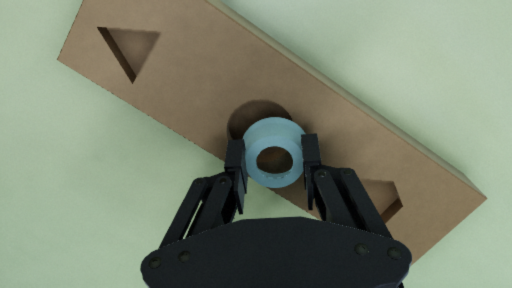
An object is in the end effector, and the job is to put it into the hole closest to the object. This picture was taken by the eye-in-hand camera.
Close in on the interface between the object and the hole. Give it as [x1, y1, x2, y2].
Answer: [190, 60, 380, 250]
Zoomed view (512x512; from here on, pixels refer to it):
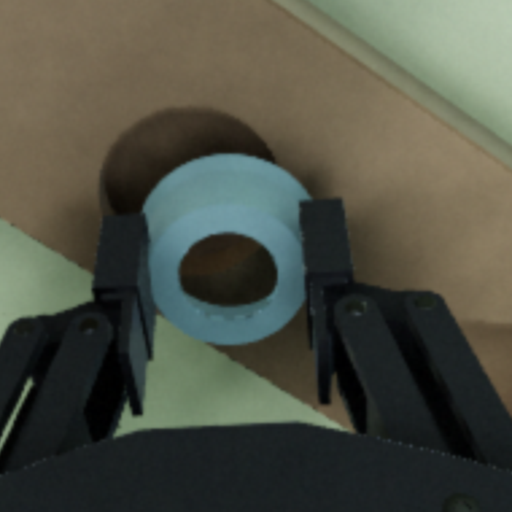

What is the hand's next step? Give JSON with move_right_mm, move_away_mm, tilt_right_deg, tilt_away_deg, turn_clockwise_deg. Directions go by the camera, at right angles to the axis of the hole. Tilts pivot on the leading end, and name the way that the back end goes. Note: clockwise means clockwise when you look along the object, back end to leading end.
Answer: {"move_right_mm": -8.0, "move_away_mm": -6.2, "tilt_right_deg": 1, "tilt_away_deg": -2, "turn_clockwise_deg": 0}
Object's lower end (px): [229, 238]
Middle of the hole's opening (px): [189, 194]
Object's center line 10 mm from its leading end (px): [228, 262]
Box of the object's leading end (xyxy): [138, 153, 321, 316]
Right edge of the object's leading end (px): [321, 241]
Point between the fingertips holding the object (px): [226, 248]
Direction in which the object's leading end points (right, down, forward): [0.06, -0.44, 0.90]
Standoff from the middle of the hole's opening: 6.9 mm
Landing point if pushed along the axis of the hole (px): [228, 223]
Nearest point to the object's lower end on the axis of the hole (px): [188, 208]
